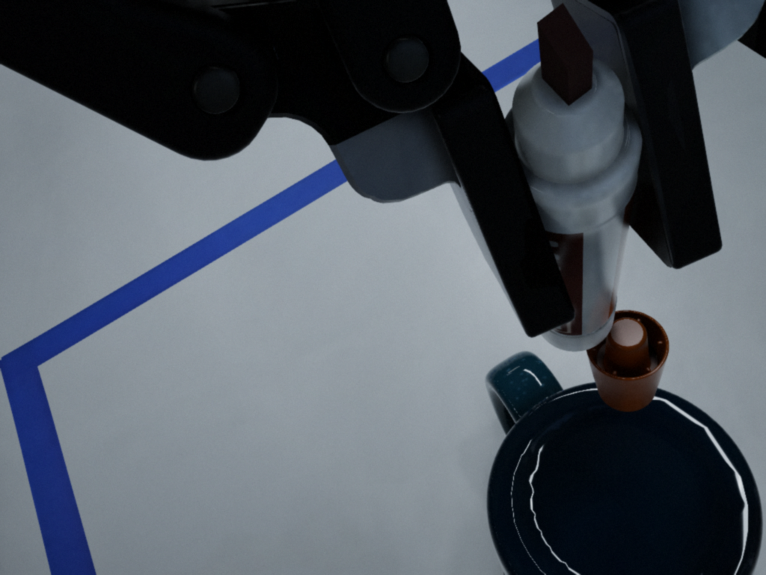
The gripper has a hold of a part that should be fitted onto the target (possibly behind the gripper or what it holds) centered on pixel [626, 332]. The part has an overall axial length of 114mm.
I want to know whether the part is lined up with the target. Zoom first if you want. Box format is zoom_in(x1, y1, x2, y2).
zoom_in(480, 220, 700, 440)
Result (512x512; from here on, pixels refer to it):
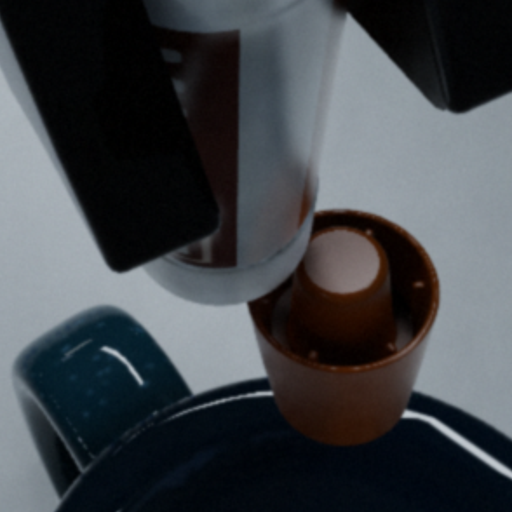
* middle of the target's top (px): [341, 261]
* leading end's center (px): [217, 218]
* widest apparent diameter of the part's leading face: 185 px
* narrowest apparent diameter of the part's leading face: 174 px
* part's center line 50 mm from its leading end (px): [212, 60]
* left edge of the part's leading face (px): [126, 221]
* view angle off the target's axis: 29 degrees
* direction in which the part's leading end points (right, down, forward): [0.24, 0.26, 0.93]
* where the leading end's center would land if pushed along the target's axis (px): [219, 237]

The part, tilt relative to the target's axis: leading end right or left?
left

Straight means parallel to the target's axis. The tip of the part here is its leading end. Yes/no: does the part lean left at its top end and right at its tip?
no

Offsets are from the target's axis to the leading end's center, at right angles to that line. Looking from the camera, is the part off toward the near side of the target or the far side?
Far side

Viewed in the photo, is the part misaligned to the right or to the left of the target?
Left

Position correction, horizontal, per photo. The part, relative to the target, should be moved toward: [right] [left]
Right

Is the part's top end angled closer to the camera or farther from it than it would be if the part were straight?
It's angled closer to the camera.

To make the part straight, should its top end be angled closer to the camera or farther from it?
It should be angled farther from the camera.
